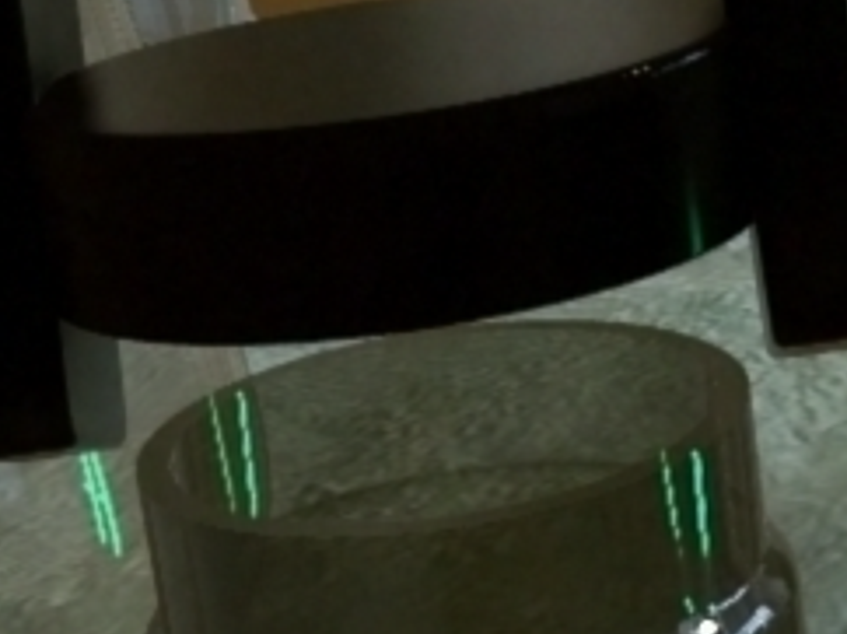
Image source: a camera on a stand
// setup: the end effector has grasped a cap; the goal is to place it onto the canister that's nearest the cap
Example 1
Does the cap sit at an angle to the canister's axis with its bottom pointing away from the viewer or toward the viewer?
Toward
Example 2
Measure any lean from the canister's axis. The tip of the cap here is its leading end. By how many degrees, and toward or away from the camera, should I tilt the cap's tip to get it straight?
3.0 degrees, away from the camera.
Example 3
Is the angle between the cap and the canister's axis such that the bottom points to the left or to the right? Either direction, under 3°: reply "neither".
neither
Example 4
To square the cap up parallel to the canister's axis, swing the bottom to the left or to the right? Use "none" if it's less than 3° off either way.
none
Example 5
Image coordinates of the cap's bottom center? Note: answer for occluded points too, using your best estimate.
(410, 244)
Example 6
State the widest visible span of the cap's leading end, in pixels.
727 px
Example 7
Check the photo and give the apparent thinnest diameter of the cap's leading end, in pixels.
161 px
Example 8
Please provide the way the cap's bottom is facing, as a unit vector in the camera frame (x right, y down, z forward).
[0.12, 0.97, 0.23]
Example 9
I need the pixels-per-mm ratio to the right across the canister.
16.1
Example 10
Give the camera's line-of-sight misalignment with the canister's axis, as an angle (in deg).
71.2°
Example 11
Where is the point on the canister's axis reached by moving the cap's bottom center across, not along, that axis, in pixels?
(418, 240)
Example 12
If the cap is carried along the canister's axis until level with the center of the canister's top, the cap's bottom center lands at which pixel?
(436, 423)
